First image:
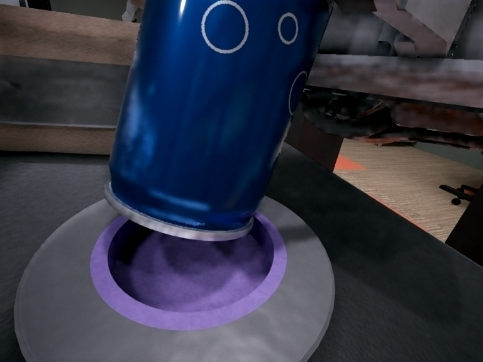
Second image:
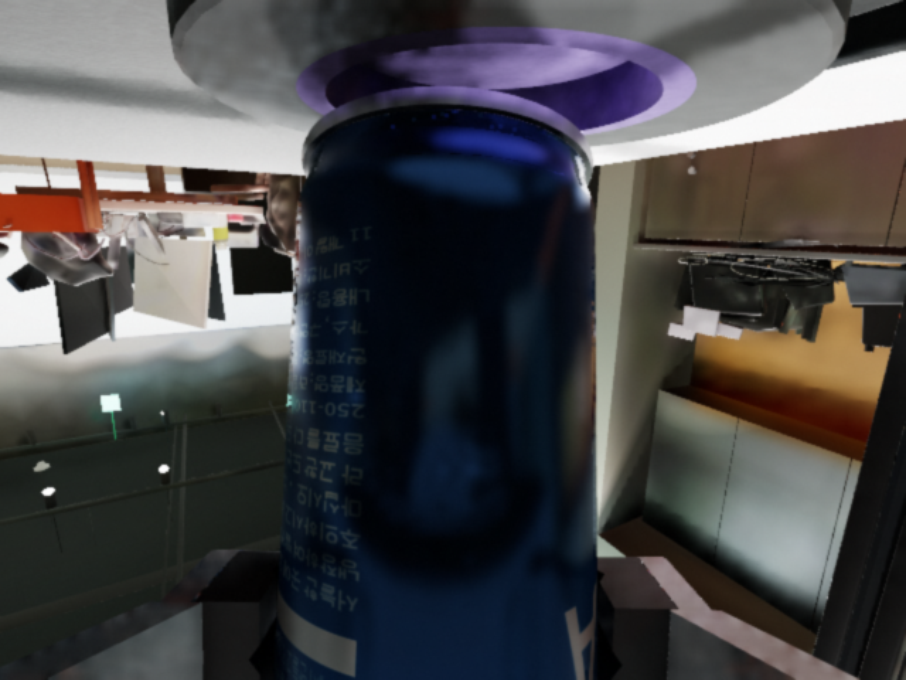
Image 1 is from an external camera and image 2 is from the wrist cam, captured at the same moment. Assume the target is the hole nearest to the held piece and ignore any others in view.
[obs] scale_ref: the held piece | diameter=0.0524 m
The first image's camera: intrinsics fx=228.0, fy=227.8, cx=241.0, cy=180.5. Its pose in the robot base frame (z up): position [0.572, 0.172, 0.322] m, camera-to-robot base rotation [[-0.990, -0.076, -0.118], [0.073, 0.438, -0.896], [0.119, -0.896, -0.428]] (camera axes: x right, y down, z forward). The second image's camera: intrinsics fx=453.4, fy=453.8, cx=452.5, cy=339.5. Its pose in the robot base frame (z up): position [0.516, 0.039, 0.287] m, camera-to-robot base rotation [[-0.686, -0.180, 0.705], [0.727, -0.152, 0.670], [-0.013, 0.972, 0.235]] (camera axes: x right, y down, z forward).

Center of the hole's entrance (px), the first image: (197, 238)
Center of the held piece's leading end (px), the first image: (184, 203)
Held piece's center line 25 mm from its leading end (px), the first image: (204, 137)
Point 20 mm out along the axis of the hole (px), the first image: (199, 190)
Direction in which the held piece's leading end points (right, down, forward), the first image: [-0.32, 0.93, 0.18]
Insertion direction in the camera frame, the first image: [-0.12, 0.90, 0.43]
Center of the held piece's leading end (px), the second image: (448, 172)
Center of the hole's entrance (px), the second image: (489, 106)
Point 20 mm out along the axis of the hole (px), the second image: (486, 221)
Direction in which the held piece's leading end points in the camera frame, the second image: [0.02, -1.00, 0.08]
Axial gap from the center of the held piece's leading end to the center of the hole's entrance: 11.3 mm
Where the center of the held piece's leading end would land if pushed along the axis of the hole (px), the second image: (448, 106)
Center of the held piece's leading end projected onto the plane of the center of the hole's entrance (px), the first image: (184, 228)

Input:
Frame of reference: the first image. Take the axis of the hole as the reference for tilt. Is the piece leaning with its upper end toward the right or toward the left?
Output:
Its upper end is leaning toward the right.

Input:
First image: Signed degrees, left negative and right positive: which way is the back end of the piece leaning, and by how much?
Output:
+14°

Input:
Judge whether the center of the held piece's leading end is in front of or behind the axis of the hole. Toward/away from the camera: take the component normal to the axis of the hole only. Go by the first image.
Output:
Behind

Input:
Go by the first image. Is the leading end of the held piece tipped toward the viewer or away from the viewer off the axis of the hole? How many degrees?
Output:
12° toward

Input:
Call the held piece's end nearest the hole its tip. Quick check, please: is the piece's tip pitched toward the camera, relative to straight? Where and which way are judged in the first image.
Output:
Yes

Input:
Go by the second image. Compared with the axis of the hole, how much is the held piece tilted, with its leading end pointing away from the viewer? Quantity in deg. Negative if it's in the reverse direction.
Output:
18
